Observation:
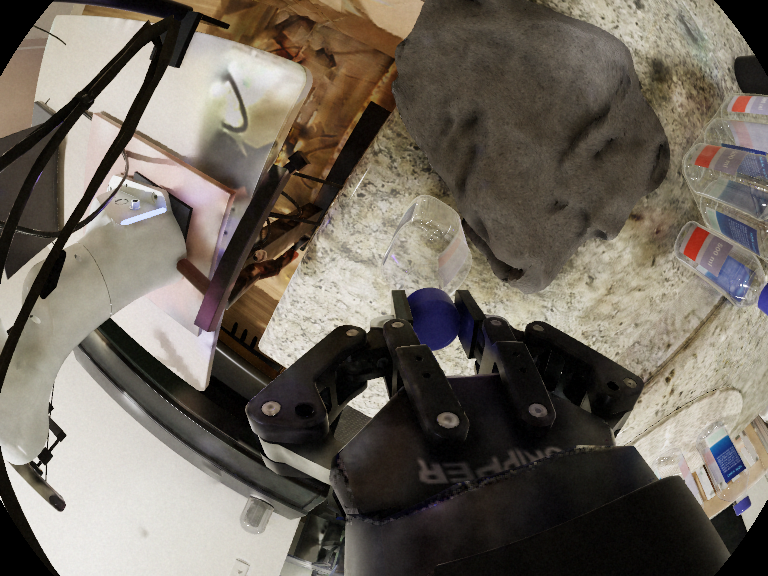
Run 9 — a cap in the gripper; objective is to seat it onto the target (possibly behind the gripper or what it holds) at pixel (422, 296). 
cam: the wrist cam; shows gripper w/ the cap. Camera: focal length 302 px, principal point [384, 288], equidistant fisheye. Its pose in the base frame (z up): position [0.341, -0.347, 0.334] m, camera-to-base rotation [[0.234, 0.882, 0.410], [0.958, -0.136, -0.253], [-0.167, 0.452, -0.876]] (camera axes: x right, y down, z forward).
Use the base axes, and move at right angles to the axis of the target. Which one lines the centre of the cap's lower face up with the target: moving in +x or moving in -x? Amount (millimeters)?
3 mm -x
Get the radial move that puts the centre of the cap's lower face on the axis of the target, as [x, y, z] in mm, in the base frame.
[-3.5, -2.9, 0.0]
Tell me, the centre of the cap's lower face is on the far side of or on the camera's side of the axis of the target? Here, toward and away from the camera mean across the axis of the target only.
Far side
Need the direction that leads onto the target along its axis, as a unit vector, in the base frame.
[0.00, 0.00, -1.00]
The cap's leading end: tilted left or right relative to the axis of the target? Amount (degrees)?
12° left
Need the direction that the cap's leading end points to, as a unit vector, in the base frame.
[0.04, -0.23, -0.97]
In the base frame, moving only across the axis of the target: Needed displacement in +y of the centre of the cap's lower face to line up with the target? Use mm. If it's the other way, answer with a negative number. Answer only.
-3
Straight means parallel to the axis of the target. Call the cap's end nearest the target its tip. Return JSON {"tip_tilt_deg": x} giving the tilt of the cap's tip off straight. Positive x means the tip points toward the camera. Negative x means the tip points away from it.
{"tip_tilt_deg": -5}
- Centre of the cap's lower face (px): [427, 312]
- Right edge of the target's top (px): [443, 298]
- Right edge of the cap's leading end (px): [453, 312]
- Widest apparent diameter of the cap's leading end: 54 px
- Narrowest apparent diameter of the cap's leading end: 47 px
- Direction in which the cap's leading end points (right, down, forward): [-0.05, -0.38, 0.92]
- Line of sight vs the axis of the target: 29°
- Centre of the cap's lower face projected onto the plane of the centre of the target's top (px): [428, 300]
